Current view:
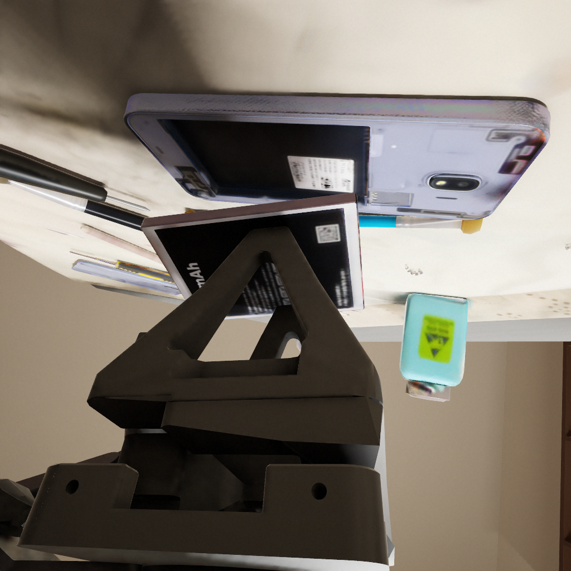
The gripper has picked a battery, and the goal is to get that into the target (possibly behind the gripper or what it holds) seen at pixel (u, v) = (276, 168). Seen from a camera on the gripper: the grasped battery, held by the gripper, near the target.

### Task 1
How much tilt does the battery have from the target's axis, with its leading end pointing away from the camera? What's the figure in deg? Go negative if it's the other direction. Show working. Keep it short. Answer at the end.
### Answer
If it were straight, the battery would be seen about 76° from end-on
It's seen about 48° from end-on
Its back end leans 76 - 48 = 28° closer to the camera, so its leading end points farther from the camera
=> 28
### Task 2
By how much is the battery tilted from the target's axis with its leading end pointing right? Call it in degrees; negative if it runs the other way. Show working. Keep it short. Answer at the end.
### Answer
Leading end at [264, 263]
10 mm back along its center line: [262, 282]
If it were straight, that would be at [260, 286]
The difference has a component of 1.2 px right
At about 2.47 px/mm, that's 1.2 / 2.47 = 0.5 mm
Its back end leans asin(0.5 / 10) = 3° that way, so its leading end points left
=> -3
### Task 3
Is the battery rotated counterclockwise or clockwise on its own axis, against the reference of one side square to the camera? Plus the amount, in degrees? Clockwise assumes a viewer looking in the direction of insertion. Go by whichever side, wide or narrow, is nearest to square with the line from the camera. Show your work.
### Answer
Across its leading end, its midline runs from [175, 272] to [360, 254]
Square to the camera, that would run from [168, 253] to [358, 273]
So it's rolled about 17° counterclockwise
=> Counterclockwise, 17°
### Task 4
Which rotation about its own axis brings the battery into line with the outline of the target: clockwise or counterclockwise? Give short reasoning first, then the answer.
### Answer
Across its leading end, its midline runs from [175, 272] to [360, 254]
Matched to the target, that would run from [173, 268] to [361, 258]
So it's rolled about 3° counterclockwise
=> Clockwise
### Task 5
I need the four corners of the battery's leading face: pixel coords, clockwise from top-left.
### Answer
[142, 217], [356, 191], [364, 301], [200, 313]
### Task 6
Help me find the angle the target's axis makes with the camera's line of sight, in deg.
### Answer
63°
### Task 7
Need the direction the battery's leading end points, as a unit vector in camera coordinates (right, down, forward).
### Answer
[0.04, -0.77, 0.63]
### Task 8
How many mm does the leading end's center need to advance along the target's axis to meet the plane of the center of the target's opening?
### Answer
43.1 mm
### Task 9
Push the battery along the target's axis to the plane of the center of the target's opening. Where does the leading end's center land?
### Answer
[280, 169]
